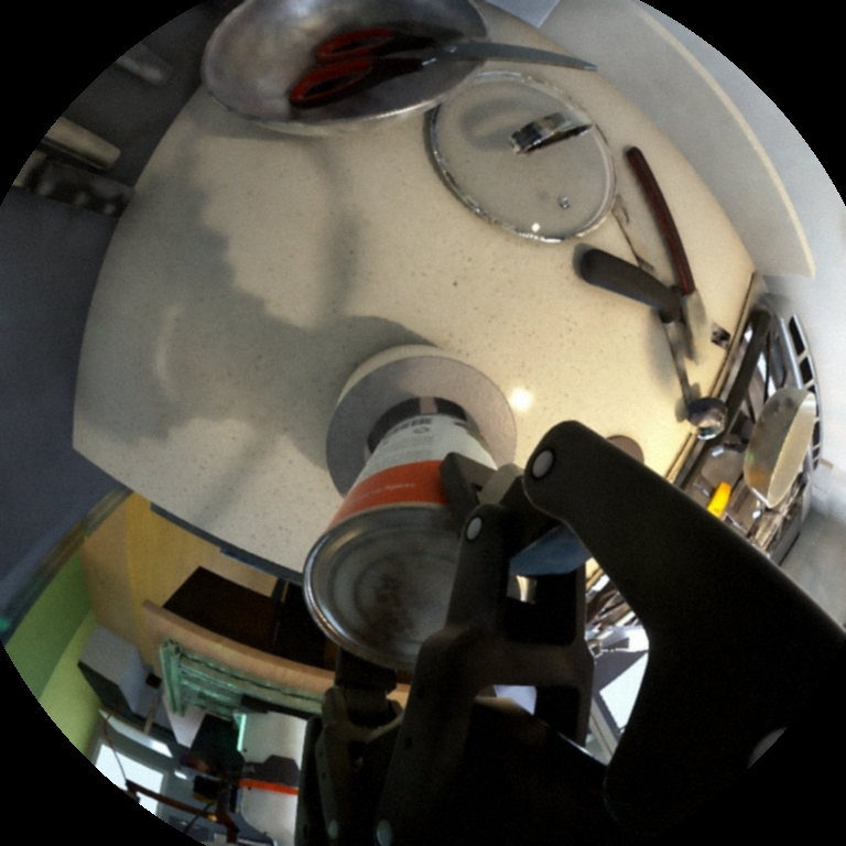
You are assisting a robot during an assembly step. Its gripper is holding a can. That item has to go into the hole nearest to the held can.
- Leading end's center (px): [433, 473]
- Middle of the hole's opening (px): [425, 454]
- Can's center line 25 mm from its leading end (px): [431, 491]
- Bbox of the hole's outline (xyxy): [364, 396, 482, 505]
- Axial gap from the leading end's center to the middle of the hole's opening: 12.5 mm
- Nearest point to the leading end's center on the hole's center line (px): [428, 463]
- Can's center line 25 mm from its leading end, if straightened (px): [440, 494]
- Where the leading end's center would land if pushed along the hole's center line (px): [429, 464]
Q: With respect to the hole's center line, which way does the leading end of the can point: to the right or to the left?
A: Right
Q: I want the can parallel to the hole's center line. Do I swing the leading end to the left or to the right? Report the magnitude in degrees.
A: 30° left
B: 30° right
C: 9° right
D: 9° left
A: D
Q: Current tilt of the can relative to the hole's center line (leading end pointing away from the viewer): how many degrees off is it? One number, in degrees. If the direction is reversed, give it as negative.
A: 9
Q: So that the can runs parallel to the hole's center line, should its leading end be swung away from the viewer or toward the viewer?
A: Toward
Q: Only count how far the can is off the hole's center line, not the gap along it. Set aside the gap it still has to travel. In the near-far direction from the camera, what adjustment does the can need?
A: Move it nearer the camera.
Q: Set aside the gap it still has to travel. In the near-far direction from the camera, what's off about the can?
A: It's too far from the camera.
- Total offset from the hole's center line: 7.4 mm
